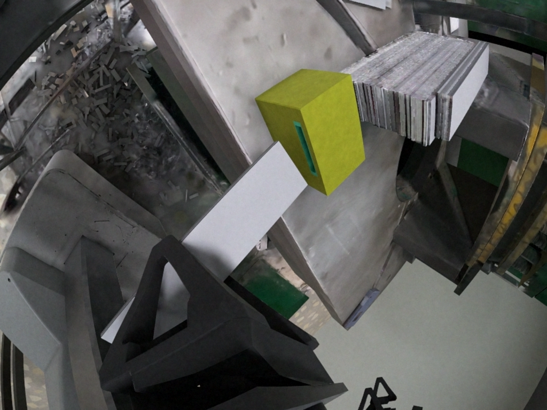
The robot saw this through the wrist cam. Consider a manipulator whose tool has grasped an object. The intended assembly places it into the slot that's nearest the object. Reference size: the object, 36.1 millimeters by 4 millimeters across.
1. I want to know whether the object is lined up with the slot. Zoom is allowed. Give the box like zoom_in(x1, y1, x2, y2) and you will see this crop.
zoom_in(100, 50, 360, 310)
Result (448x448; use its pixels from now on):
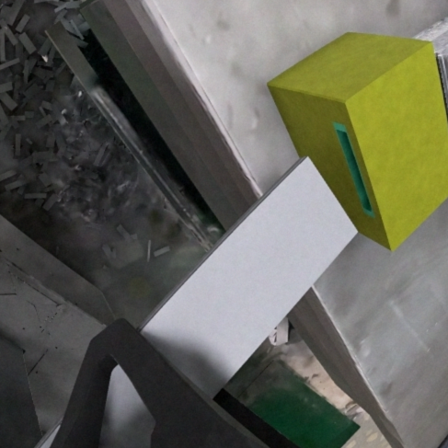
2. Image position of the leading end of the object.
[331, 195]
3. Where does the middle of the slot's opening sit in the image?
[355, 173]
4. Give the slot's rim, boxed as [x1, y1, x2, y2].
[335, 128, 372, 212]
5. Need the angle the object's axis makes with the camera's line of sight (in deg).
65°
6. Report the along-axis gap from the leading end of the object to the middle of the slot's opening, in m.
0.011 m
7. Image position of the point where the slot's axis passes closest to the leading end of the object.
[333, 191]
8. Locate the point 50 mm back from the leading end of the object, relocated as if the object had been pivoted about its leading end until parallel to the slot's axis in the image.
[223, 288]
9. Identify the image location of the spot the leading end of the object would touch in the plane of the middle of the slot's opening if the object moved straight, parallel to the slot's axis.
[352, 177]
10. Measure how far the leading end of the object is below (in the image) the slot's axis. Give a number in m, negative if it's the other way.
0.000
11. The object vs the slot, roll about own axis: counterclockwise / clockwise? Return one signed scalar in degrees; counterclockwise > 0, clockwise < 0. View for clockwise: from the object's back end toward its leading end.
15
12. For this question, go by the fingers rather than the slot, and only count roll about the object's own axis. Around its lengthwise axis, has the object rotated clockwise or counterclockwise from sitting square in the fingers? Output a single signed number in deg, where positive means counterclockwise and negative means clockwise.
13
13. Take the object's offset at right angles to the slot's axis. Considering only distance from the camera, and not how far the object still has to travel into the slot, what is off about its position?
It is too far from the camera
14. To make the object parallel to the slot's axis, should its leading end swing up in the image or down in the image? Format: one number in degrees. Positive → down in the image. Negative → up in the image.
6
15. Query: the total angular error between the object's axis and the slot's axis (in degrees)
7°
